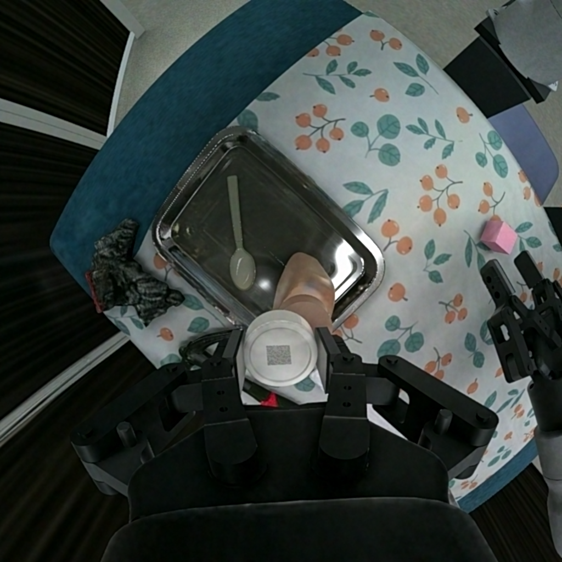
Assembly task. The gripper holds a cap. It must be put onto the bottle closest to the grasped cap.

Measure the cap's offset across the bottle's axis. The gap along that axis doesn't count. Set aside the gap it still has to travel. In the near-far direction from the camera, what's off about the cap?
It's too far from the camera.

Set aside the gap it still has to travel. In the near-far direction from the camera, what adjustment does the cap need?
Move it nearer the camera.

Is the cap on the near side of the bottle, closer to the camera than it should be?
No

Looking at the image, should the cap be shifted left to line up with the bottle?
No

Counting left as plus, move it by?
-15 mm

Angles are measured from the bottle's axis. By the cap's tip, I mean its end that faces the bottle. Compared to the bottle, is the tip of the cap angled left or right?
Left.
